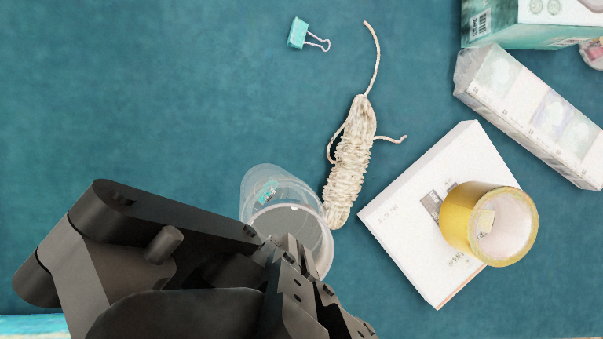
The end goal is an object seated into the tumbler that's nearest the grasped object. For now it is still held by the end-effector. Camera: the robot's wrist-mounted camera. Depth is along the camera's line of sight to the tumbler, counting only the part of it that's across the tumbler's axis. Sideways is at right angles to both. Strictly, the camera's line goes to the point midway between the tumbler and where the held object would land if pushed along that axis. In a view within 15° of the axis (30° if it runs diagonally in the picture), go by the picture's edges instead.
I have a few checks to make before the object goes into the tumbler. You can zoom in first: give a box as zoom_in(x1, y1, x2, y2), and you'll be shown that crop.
zoom_in(210, 140, 400, 330)
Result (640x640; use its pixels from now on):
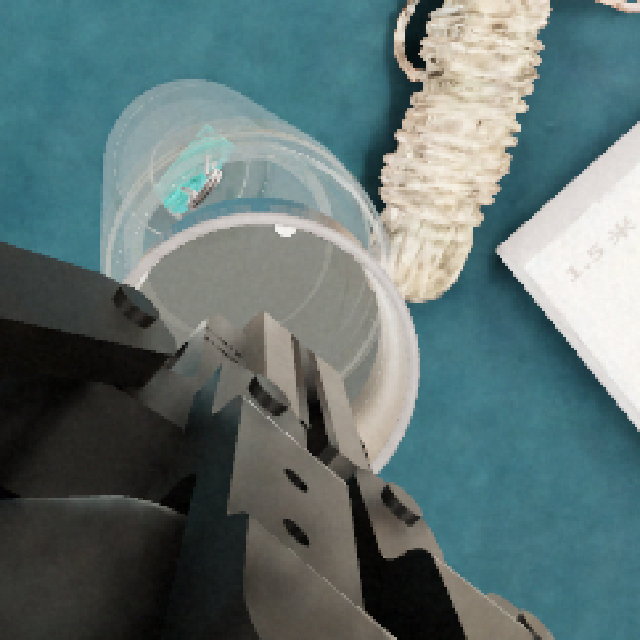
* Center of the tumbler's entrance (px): (255,282)
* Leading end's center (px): (256,329)
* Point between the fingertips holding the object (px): (254,408)
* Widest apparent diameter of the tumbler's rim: 254 px
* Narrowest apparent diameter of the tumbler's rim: 240 px
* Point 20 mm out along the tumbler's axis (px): (269,308)
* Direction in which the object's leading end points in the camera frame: [-0.06, -0.09, 0.99]
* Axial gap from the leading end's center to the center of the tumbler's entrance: 42.2 mm
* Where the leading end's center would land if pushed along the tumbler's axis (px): (229,271)

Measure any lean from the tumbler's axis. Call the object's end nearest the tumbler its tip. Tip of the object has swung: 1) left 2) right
2

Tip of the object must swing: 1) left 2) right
1

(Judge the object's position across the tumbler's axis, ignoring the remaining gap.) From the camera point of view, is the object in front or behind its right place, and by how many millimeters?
In front, 5.0 mm

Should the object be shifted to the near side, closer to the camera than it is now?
No
